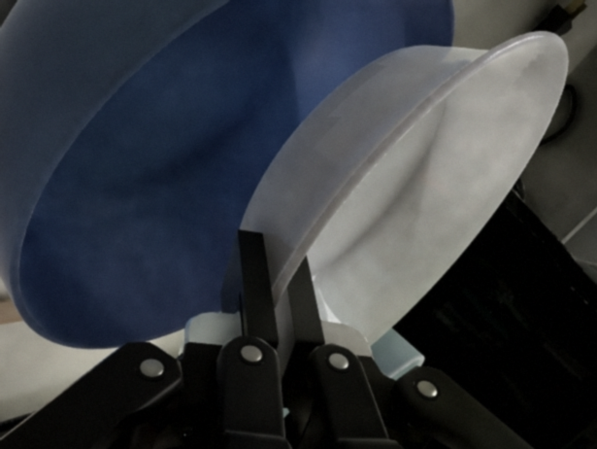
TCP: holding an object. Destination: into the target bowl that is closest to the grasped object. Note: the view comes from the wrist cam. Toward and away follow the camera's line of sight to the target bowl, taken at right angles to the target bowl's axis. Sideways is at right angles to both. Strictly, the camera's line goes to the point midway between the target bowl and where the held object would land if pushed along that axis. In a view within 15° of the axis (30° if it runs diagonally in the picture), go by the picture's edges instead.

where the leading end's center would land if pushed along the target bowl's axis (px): (310, 138)

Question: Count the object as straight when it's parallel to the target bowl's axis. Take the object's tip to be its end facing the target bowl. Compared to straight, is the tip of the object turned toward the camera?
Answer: No

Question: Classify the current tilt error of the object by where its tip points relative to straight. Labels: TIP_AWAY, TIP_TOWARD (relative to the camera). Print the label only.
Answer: TIP_AWAY
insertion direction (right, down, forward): [-0.62, -0.70, 0.35]
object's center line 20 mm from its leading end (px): (389, 212)

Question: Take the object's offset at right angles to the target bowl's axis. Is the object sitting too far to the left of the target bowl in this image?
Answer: No

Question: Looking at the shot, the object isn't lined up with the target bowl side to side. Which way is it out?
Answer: Right
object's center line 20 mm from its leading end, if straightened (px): (384, 217)
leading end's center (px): (344, 174)

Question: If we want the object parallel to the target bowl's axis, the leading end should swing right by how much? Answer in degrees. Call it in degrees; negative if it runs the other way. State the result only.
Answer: 5.9
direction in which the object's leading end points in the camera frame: [-0.69, -0.62, 0.38]
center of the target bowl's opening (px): (262, 181)
